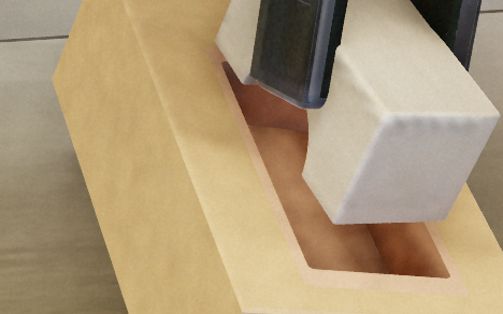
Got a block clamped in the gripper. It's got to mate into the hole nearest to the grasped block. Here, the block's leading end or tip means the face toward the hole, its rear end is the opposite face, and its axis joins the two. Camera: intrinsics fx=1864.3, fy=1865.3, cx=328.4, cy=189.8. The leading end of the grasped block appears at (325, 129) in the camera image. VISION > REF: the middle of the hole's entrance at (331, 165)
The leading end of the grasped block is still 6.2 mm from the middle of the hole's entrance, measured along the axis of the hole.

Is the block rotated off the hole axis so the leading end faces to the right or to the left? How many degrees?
Right, 2°
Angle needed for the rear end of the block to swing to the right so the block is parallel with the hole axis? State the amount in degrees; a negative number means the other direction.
2
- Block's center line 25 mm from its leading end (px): (369, 37)
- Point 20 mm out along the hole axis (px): (368, 95)
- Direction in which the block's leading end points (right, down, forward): [-0.36, 0.75, 0.55]
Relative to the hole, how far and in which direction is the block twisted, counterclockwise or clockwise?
It's twisted 8° counterclockwise.
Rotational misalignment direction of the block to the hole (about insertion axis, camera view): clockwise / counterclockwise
counterclockwise
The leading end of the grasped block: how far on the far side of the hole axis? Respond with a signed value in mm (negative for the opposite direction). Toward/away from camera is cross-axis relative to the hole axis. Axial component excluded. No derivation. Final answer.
2
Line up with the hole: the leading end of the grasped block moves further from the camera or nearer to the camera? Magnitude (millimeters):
Nearer, 2 mm
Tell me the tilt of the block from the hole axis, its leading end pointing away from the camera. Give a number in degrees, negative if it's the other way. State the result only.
-1
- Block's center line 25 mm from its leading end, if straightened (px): (371, 39)
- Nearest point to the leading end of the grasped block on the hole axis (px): (343, 144)
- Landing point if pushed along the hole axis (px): (315, 151)
